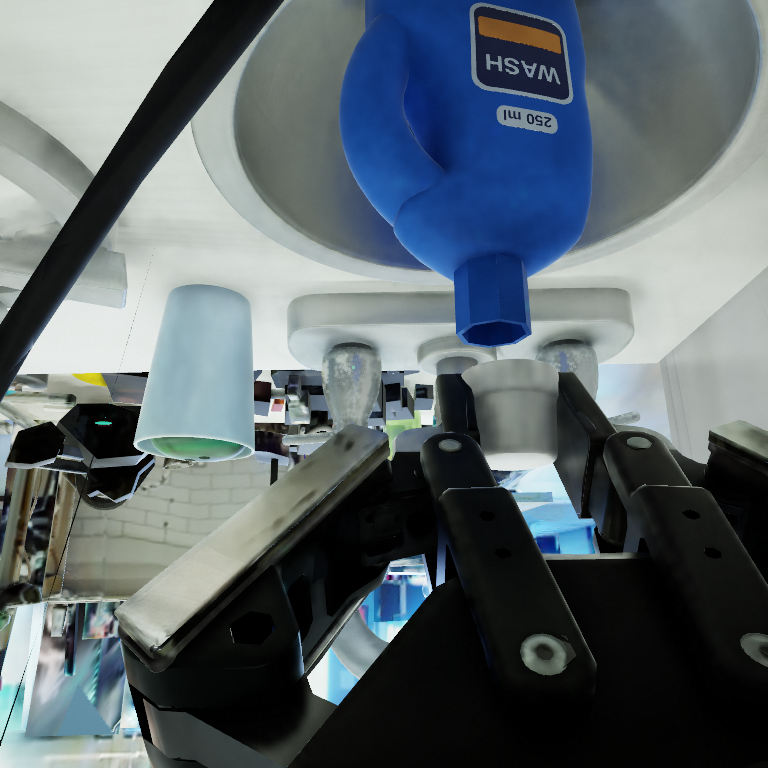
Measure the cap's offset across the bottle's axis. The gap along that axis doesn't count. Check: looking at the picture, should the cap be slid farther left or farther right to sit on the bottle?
Farther left
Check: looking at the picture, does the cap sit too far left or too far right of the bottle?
Too far right
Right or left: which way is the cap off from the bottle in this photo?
It's off to the right.
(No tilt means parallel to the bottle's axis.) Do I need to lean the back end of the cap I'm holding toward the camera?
No.
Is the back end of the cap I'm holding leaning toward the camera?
Yes.
